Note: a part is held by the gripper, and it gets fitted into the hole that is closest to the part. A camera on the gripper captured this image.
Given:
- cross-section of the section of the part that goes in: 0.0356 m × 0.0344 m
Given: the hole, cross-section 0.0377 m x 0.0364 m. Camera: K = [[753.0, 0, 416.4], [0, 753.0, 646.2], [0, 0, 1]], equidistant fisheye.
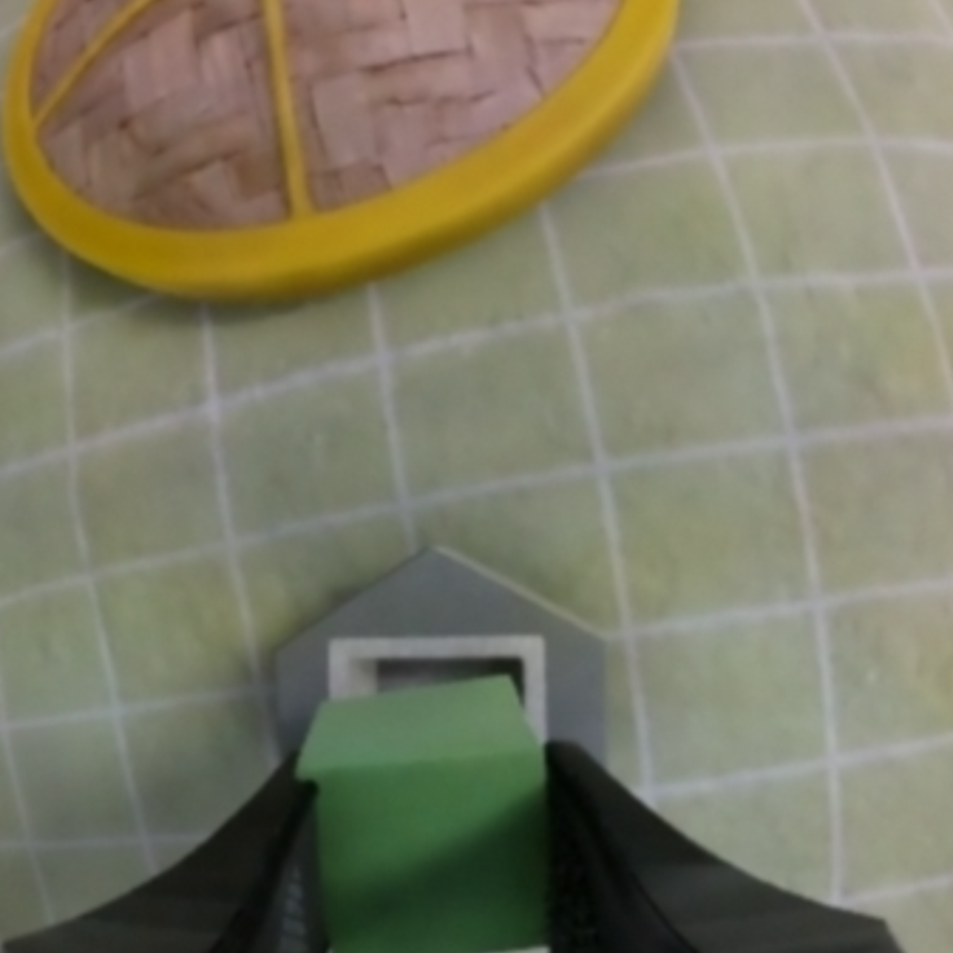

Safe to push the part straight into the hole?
Not yet. Swing the part's rear end 13.8° to the left and 7.5° toward the top of the picture, pivoting on its leading end. Roll it 4.8° clockwise, as seen from its rear end. Move the part 1.5 mm to the left and 1.8 mm toward the top of the picture. Then slide it straight in.
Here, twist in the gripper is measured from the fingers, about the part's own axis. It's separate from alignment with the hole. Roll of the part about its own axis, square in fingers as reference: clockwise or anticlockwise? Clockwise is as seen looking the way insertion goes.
Anticlockwise
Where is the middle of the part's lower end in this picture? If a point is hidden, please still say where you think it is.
(425, 773)
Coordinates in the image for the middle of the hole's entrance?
(435, 744)
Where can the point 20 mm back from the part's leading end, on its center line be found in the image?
(429, 821)
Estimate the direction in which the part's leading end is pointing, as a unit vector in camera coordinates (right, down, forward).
[-0.02, -0.23, 0.97]
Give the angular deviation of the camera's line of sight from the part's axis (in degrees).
22.9°
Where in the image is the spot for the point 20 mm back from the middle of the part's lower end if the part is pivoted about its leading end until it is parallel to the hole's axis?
(399, 805)
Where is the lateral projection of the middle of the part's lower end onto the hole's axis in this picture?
(418, 763)
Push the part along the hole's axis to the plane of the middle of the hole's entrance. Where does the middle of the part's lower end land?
(442, 753)
